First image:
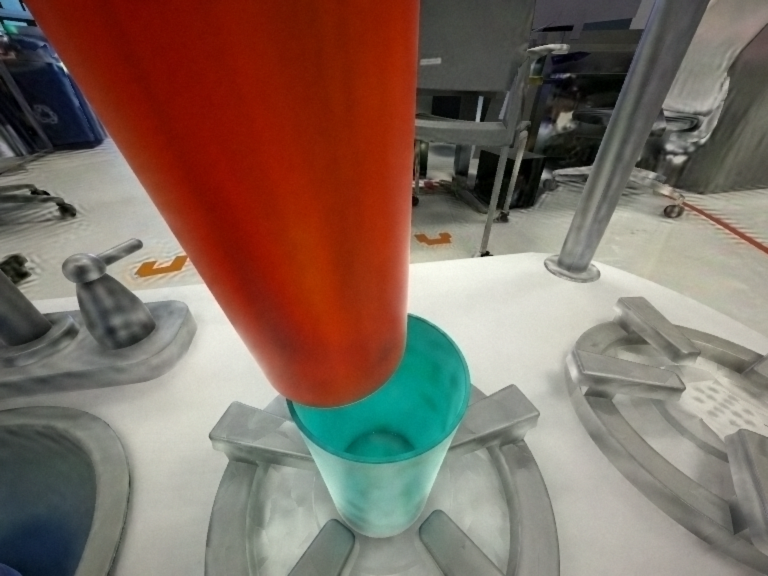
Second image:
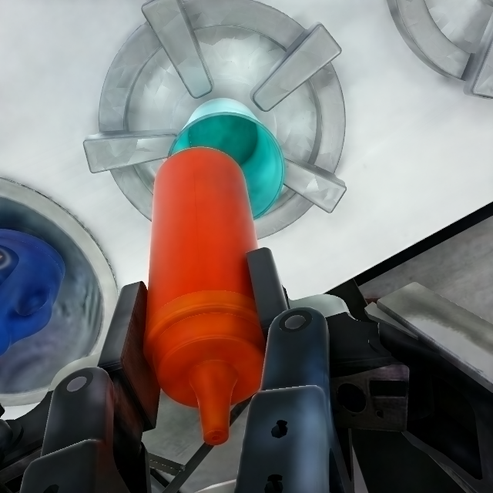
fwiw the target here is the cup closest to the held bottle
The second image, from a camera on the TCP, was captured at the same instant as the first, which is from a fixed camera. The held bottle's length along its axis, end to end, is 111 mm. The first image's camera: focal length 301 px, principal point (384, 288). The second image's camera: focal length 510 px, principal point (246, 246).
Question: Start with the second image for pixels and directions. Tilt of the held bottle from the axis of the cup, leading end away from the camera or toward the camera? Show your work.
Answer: Leading end at (200, 187)
50 mm back along its center line: (206, 267)
If it were straight, that would be at (197, 238)
The difference has a component of 31.4 px away from the camera
At about 2.91 px/mm, that's 31.4 / 2.91 = 10.8 mm
Its tail end leans asin(10.8 / 50) = 12° that way, so its leading end points toward the camera
Final answer: toward
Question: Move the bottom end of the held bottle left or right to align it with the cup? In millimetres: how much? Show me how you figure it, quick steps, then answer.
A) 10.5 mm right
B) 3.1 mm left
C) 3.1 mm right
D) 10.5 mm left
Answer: Leading end at (200, 187), cup at (226, 172)
Gap along the axis ≈ 9.7 mm
Pushed straight in, it lands at (200, 179)
Its miss has a component of 25.6 px left
Scale that way ≈ 2.44 px/mm
Offset = 25.6 / 2.44 = 10.5 mm
Final answer: A
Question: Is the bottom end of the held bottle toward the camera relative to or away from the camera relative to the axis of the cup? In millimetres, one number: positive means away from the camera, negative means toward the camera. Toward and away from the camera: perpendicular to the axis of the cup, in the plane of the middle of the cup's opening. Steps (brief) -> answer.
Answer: The second image: leading end at (200, 187), cup at (226, 172)
The first image: leading end at (335, 338), cup at (378, 367)
Let g be the gap along the axis, d the offset away from the second image's camera, and s the offset to the right in the second image
s ≈ -10.5 mm
In the second image it looks 4.7 mm out along the axis: 0.28 g + 0.96 d + 0.08 s = 4.7
In the first image it looks 7.2 mm out along the axis: 0.63 g - 0.71 d - 0.3 s = 7.2
Solving: g = 9.7 mm, d = 2.9 mm
Final answer: 2.9
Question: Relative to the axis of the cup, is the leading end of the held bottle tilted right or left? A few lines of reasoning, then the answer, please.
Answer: Leading end at (200, 187)
50 mm back along its center line: (206, 267)
If it were straight, that would be at (197, 238)
The difference has a component of 8.9 px right
At about 3.24 px/mm, that's 8.9 / 3.24 = 2.7 mm
Its tail end leans asin(2.7 / 50) = 3° that way, so its leading end points left
Final answer: left
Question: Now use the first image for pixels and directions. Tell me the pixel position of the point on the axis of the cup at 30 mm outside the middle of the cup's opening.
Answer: (377, 273)
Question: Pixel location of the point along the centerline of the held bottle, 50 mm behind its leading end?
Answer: (278, 130)
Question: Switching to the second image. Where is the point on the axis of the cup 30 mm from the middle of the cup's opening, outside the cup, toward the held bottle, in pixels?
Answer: (228, 196)
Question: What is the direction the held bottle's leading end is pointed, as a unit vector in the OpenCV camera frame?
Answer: [-0.11, -0.60, 0.79]
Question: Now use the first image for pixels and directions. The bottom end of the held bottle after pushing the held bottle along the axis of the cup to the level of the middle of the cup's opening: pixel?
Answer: (338, 364)
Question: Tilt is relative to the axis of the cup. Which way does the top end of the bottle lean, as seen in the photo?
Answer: Left
